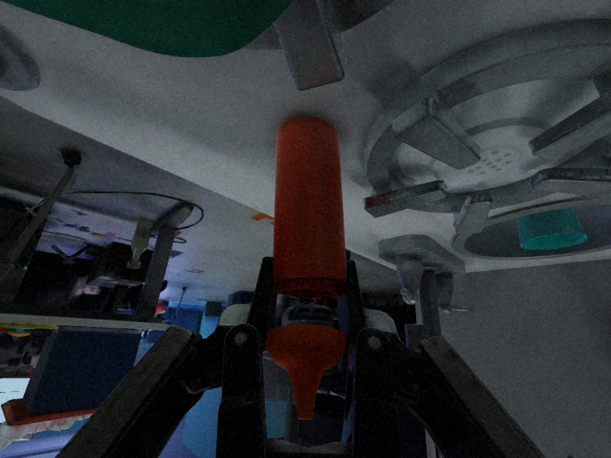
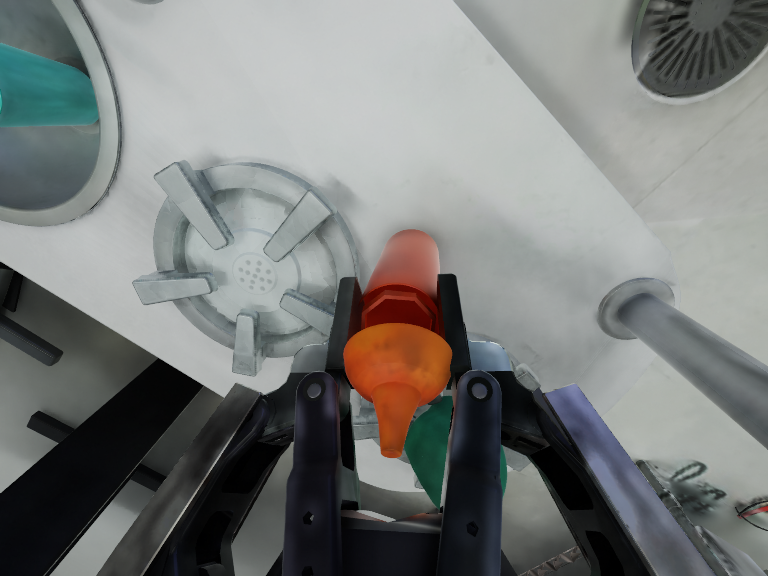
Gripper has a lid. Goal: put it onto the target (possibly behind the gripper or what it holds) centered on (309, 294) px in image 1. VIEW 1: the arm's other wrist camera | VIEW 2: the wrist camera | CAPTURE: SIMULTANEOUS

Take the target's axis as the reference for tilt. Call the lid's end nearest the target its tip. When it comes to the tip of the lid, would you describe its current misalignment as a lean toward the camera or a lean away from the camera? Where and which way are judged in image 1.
Away
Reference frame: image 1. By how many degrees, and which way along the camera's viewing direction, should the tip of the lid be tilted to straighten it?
15.7° toward the camera
